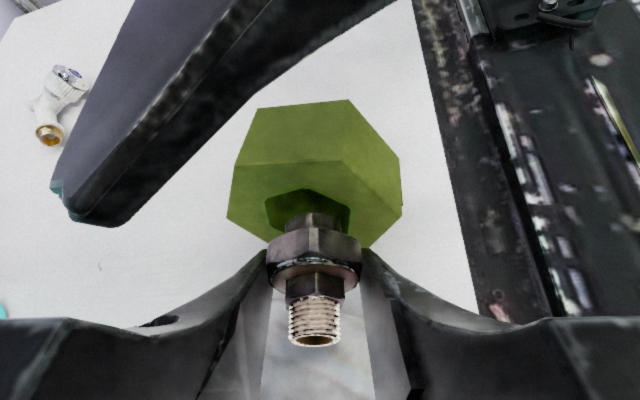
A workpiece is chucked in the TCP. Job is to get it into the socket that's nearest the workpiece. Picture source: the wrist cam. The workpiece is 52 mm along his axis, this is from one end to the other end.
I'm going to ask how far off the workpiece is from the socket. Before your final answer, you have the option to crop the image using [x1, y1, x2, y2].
[150, 120, 430, 400]
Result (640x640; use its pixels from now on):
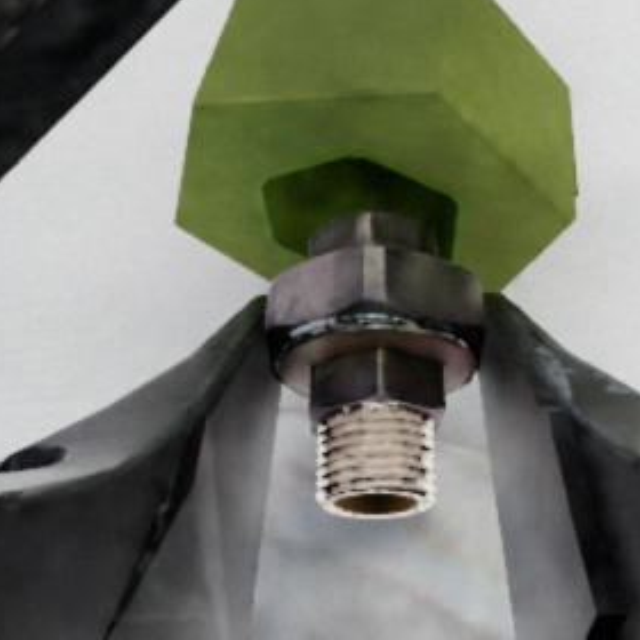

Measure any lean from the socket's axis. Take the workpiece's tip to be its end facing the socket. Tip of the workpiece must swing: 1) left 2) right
2

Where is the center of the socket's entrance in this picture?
(360, 224)

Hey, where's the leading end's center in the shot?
(375, 242)

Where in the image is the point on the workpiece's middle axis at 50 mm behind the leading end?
(376, 495)

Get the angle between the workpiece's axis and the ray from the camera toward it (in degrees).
57°

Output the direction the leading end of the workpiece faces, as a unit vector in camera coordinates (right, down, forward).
[-0.01, -0.79, 0.62]

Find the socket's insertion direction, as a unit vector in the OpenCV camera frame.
[0.12, -0.78, 0.61]

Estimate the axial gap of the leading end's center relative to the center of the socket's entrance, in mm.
4.6 mm

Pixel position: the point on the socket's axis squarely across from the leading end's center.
(357, 242)

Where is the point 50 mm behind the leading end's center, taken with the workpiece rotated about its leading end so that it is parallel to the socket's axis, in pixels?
(334, 493)

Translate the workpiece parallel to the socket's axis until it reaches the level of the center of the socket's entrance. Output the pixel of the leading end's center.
(378, 224)

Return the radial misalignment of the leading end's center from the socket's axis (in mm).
3.8 mm
